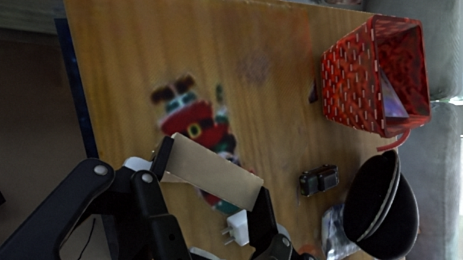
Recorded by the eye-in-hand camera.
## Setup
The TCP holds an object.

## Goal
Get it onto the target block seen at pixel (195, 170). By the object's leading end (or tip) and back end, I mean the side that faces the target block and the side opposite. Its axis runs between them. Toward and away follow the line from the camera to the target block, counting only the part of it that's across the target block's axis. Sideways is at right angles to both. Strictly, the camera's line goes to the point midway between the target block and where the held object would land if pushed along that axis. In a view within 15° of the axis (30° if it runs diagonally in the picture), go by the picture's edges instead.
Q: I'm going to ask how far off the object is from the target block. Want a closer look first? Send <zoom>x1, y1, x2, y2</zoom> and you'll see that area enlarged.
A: <zoom>60, 30, 290, 260</zoom>
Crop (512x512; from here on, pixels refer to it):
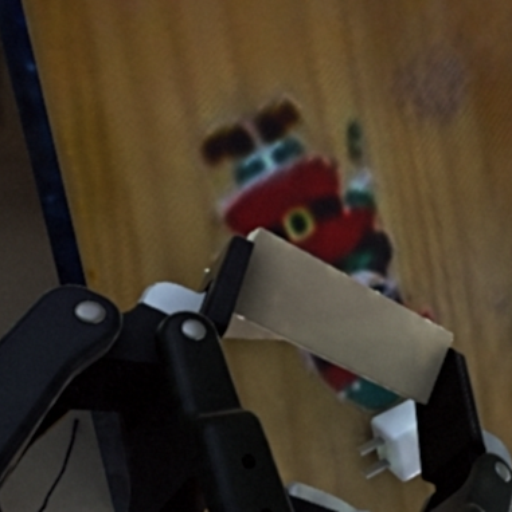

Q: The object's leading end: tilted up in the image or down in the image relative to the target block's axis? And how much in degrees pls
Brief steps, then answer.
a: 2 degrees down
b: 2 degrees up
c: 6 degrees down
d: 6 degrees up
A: Leading end at [332, 319]
10 mm back along its center line: [343, 320]
If it were straight, that would be at [345, 325]
The difference has a component of 3.7 px up in the image
At about 3.24 px/mm, that's 3.7 / 3.24 = 1.1 mm
Its back end leans asin(1.1 / 10) = 6° that way, so its leading end points down in the image
Answer: c

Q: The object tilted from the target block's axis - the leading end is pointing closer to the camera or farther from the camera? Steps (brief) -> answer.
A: Leading end at [332, 319]
10 mm back along its center line: [343, 320]
If it were straight, that would be at [345, 325]
The difference has a component of 3.1 px closer to the camera
At about 2.82 px/mm, that's 3.1 / 2.82 = 1.1 mm
Its back end leans asin(1.1 / 10) = 6° that way, so its leading end points farther from the camera
Answer: farther

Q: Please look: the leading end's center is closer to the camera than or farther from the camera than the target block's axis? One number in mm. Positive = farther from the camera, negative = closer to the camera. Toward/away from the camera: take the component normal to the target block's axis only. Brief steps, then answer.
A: Leading end at [332, 319], target block at [301, 312]
Gap along the axis ≈ 51.7 mm
Pushed straight on, it lands at [285, 296]
Its miss has a component of 21.7 px closer to the camera
Scale that way ≈ 2.18 px/mm
Offset = 21.7 / 2.18 = 10.0 mm
Answer: -10.0

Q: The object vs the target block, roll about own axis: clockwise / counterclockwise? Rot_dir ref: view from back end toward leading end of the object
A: clockwise

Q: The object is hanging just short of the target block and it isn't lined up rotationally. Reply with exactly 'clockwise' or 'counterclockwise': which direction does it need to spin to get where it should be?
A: counterclockwise

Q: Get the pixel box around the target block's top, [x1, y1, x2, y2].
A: [206, 276, 380, 343]

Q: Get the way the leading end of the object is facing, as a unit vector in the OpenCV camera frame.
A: [-0.44, 0.14, 0.89]
